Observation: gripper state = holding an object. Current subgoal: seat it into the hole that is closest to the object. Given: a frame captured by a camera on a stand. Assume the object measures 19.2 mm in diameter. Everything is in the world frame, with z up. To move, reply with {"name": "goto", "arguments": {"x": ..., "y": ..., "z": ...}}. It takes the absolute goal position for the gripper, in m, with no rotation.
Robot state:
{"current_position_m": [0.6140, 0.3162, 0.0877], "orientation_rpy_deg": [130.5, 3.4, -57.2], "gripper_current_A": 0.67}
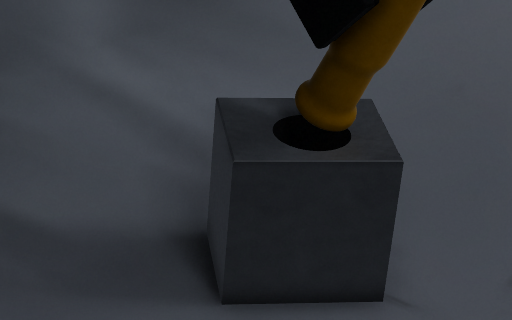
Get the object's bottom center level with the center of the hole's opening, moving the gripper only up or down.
{"name": "goto", "arguments": {"x": 0.6140, "y": 0.3162, "z": 0.0830}}
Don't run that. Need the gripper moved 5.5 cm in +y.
{"name": "goto", "arguments": {"x": 0.6140, "y": 0.3712, "z": 0.0877}}
